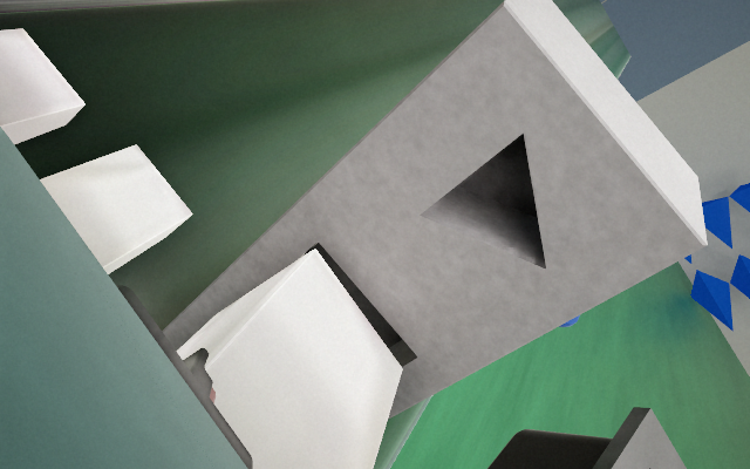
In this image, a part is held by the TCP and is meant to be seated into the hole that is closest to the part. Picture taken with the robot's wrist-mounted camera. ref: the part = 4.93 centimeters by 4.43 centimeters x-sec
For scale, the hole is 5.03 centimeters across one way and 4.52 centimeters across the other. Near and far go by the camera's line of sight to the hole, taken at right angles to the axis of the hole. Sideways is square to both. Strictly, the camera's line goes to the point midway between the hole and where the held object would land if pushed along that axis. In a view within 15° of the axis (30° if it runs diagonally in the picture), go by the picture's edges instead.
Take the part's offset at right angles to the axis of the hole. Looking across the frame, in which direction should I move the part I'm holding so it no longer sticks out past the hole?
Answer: To the right.

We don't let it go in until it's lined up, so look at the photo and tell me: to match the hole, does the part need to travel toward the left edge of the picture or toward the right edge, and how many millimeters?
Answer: Toward the right edge, 2 mm

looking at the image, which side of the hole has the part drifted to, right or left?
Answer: left

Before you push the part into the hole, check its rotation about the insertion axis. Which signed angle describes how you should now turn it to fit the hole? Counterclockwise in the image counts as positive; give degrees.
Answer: +7°

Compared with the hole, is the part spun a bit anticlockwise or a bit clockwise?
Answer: clockwise

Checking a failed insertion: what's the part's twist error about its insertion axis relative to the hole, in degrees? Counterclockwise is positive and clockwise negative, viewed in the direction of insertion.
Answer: -7°

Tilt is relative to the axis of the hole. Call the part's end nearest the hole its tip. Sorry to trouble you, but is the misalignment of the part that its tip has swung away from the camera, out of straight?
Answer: Yes

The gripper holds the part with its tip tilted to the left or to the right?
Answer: The tip is tilted to the left.
